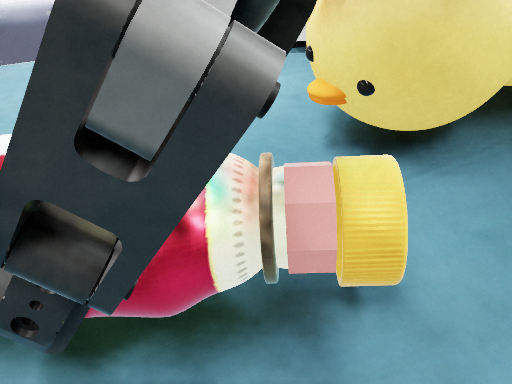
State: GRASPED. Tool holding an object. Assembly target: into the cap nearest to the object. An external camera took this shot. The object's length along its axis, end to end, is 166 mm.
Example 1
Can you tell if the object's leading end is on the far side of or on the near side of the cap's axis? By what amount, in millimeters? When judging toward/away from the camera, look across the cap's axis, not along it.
Can't tell exactly from this view: somewhere between 10 mm to the near side and 5 mm to the far side. A closer look or another angle would help.
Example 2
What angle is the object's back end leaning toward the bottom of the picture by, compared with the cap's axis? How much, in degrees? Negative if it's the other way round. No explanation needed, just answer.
0
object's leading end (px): (332, 215)
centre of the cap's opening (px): (336, 221)
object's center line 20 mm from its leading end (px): (261, 218)
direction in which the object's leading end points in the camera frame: [1.00, -0.04, -0.08]
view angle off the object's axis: 86°
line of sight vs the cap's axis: 85°
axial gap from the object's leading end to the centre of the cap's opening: 1 mm
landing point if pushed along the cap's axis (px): (337, 215)
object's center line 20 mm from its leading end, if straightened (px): (261, 217)
